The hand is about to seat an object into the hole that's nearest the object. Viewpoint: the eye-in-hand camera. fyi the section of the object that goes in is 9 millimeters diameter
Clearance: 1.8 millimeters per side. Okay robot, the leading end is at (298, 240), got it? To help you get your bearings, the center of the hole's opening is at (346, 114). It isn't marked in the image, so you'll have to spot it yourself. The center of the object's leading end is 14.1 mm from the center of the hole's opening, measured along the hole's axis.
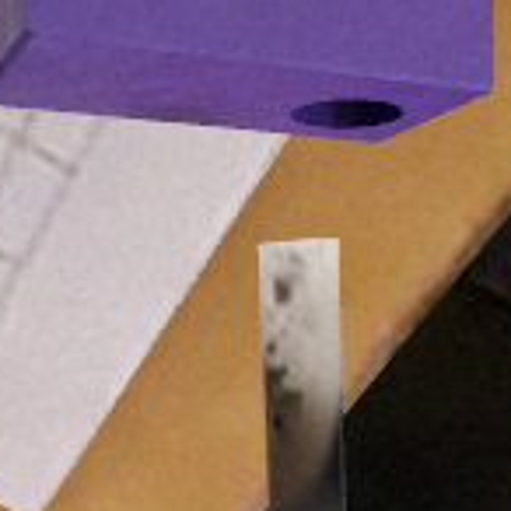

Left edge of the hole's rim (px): (289, 115)
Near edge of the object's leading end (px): (297, 238)
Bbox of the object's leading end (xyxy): [258, 237, 338, 243]
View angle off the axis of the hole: 76 degrees
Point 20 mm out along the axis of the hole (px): (351, 294)
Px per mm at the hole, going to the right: 8.9
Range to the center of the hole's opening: 14.4 cm
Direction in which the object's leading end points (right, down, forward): [-0.03, -0.98, -0.17]
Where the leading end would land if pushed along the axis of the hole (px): (294, 110)
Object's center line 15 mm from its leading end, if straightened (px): (301, 375)
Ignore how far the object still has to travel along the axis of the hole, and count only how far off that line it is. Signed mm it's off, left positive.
5.8 mm
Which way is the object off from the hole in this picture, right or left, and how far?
Left, 5.8 mm
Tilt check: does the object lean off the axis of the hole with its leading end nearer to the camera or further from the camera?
Nearer
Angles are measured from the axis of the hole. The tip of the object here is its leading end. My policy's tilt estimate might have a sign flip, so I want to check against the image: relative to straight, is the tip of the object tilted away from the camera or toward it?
The tip is tilted toward the camera.
